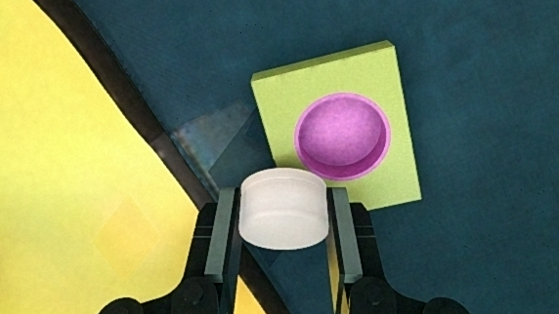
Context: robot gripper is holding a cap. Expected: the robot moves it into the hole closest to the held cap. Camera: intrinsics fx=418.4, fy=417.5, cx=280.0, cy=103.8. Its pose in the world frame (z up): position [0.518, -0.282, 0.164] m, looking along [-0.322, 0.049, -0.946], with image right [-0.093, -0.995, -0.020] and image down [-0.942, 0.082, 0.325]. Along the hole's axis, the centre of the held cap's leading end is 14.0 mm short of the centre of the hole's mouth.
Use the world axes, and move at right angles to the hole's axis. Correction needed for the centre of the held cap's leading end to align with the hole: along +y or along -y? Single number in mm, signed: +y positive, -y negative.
-24
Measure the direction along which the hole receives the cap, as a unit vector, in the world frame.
[0.00, 0.00, -1.00]
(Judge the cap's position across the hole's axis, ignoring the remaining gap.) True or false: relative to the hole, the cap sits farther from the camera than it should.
True
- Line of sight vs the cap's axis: 62°
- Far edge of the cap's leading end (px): x=289, y=209
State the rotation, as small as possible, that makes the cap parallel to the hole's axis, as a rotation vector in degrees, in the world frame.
[2, 31, 0]
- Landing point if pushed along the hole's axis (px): x=284, y=172
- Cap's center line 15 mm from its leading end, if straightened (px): x=283, y=212
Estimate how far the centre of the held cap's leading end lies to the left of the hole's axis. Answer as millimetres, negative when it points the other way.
25
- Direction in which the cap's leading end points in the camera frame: [0.00, -0.77, 0.64]
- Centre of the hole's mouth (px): x=342, y=138
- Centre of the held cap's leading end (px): x=283, y=190
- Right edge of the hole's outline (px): x=386, y=133
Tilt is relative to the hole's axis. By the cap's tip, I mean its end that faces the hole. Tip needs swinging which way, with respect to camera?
Away from the camera.
